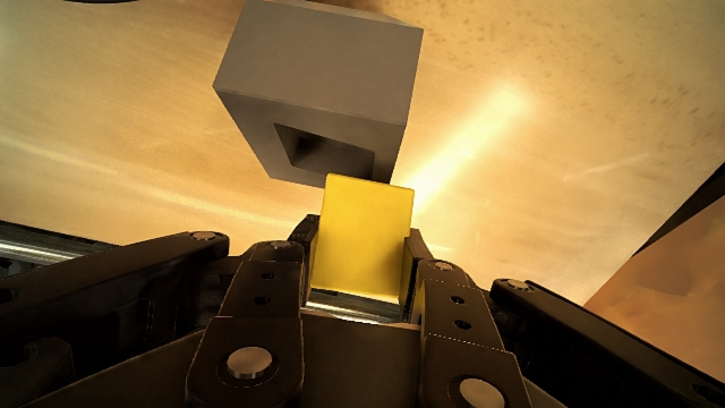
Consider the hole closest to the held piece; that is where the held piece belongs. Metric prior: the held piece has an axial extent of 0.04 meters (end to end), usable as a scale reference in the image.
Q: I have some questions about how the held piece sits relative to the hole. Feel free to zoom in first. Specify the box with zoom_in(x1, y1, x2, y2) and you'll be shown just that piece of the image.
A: zoom_in(200, 20, 490, 310)
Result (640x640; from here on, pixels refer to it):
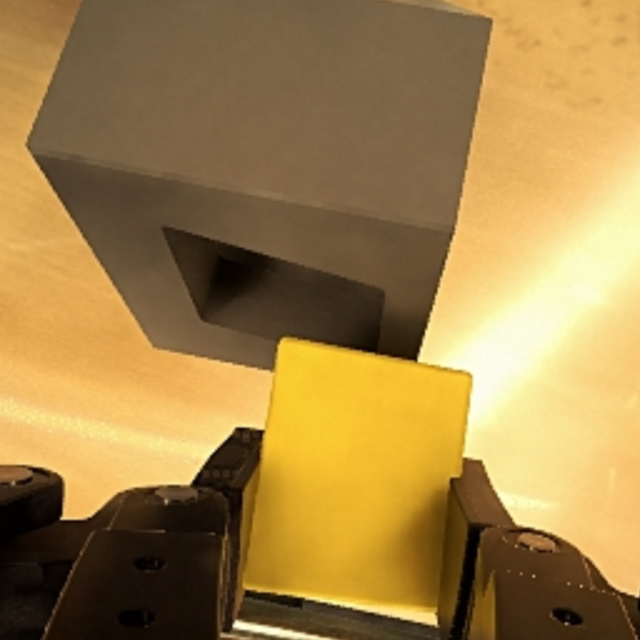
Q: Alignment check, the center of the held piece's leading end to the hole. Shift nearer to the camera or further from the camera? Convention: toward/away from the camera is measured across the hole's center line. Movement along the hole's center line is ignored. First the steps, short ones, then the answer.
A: Leading end at [376, 372], hole at [283, 306]
Gap along the axis ≈ 4.6 mm
Pushed straight in, it lands at [381, 349]
Its miss has a component of 19.6 px further from the camera
Scale that way ≈ 2.16 px/mm
Offset = 19.6 / 2.16 = 9.1 mm
So: nearer
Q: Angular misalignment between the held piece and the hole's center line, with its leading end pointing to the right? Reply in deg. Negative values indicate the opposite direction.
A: -4
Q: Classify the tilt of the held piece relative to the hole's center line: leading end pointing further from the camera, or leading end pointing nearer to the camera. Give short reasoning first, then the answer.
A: If it were straight, the held piece would be seen about 70° from end-on
It's seen about 79° from end-on
Its back end leans 79 - 70 = 9° further from the camera, so its leading end points nearer to the camera
So: nearer
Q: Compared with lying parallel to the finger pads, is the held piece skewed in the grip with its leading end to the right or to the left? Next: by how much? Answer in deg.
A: 0°
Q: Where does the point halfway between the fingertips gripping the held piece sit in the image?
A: [355, 487]
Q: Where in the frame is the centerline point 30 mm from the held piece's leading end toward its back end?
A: [352, 536]
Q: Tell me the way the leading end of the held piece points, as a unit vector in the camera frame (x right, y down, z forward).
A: [0.15, -0.98, 0.15]
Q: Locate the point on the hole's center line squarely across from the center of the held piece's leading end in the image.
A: [277, 330]
